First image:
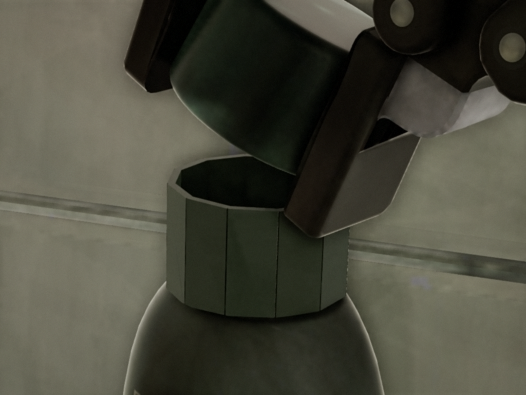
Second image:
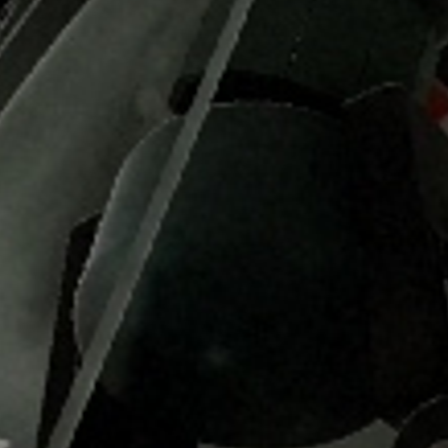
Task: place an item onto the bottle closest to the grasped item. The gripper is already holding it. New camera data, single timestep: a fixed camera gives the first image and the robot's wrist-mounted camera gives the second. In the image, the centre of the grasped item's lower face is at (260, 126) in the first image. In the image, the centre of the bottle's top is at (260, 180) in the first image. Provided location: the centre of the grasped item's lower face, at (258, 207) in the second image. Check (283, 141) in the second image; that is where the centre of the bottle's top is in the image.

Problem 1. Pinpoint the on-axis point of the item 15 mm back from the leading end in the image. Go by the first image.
(300, 54)
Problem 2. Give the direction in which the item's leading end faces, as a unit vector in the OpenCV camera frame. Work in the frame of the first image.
[-0.47, 0.81, 0.36]
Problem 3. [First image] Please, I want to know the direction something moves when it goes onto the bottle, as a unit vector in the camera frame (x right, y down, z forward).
[-0.02, 0.95, 0.31]
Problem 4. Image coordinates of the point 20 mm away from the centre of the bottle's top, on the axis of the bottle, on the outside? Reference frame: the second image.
(232, 282)
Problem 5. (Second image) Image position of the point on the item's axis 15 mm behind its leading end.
(241, 298)
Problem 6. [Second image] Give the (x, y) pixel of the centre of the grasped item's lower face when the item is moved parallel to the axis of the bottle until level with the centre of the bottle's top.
(281, 141)
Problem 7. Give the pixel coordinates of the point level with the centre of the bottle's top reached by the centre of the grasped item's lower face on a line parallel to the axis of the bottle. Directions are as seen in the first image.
(258, 180)
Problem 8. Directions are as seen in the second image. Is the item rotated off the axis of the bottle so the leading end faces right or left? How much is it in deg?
7° left
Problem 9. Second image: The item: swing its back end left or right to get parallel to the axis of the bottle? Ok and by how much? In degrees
7° left
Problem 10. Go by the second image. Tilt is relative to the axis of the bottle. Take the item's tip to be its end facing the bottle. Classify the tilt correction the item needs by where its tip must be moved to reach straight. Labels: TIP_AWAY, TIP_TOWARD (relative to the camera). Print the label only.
TIP_TOWARD
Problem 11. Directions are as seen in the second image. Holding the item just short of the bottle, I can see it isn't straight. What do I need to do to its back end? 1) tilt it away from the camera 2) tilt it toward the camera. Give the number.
1
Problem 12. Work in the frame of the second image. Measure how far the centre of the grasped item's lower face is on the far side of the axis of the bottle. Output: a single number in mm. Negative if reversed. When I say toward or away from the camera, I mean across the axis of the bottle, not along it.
0
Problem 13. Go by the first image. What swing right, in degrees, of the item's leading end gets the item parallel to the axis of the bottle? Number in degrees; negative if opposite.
27
